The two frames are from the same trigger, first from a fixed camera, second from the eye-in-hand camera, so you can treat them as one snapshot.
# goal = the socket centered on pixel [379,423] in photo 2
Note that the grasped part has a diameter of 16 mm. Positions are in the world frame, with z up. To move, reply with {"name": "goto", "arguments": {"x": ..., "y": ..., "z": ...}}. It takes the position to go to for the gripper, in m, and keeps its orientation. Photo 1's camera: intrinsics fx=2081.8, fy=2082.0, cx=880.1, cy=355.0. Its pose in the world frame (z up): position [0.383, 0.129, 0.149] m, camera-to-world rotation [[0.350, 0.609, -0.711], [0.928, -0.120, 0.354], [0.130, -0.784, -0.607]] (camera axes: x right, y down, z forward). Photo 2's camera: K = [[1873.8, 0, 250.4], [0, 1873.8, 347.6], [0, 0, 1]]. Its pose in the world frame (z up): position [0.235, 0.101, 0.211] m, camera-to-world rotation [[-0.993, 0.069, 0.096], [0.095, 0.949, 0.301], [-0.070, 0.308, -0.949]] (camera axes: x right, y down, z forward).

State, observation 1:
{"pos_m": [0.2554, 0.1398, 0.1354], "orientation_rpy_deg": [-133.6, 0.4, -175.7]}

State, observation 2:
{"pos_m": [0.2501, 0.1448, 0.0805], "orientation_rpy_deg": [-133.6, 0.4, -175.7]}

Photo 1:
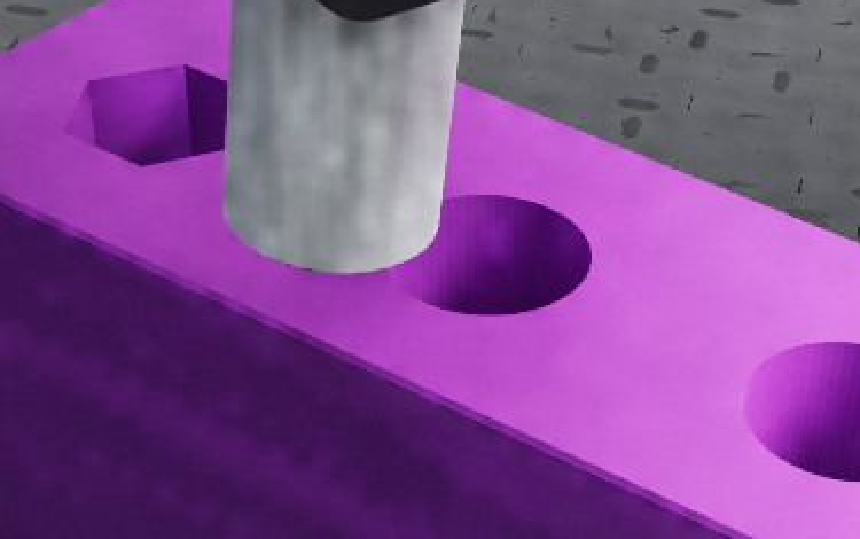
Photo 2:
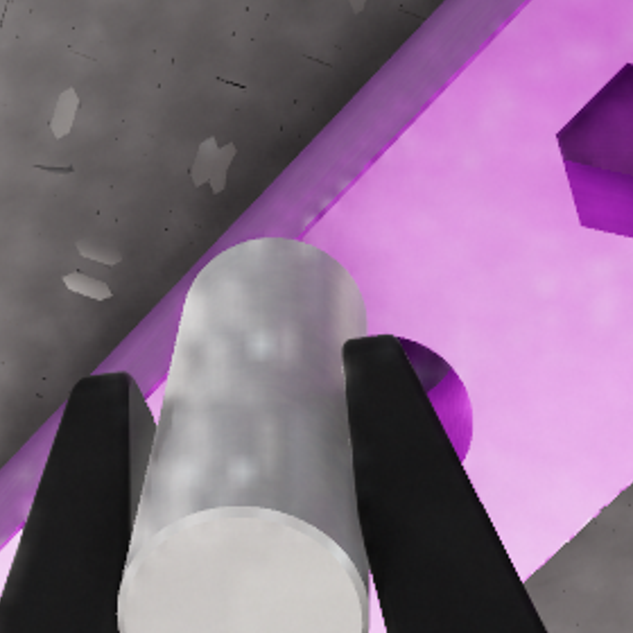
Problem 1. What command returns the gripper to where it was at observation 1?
{"name": "goto", "arguments": {"x": 0.2554, "y": 0.1398, "z": 0.1354}}
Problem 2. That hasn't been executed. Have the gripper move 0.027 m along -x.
{"name": "goto", "arguments": {"x": 0.2231, "y": 0.1448, "z": 0.0805}}
